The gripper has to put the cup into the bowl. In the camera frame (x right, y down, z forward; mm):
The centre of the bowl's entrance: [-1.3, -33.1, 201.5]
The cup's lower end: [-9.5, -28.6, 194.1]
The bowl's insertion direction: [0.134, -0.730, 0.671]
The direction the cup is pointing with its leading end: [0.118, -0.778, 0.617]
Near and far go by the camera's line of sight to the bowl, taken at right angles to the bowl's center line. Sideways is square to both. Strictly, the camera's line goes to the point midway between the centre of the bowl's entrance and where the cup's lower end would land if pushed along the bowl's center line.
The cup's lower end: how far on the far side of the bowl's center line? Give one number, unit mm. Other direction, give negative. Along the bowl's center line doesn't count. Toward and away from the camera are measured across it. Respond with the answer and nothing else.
-0.9
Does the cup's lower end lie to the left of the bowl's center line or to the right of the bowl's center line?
left
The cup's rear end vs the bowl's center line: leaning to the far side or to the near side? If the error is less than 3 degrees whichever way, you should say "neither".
far side
